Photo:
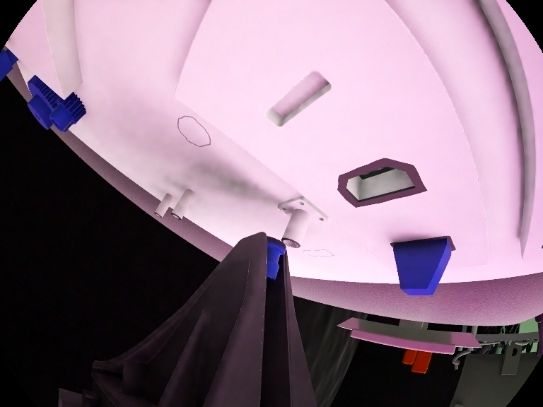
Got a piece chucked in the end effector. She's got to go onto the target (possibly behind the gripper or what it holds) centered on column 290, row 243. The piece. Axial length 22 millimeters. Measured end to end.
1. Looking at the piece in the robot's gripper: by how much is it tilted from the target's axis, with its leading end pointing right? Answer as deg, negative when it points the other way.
-5
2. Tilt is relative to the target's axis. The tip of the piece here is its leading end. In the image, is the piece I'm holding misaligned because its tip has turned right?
No
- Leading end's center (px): (270, 241)
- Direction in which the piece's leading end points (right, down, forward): [0.29, -0.84, 0.46]
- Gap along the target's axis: 2.5 mm
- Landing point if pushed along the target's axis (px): (272, 236)
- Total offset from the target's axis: 7.9 mm
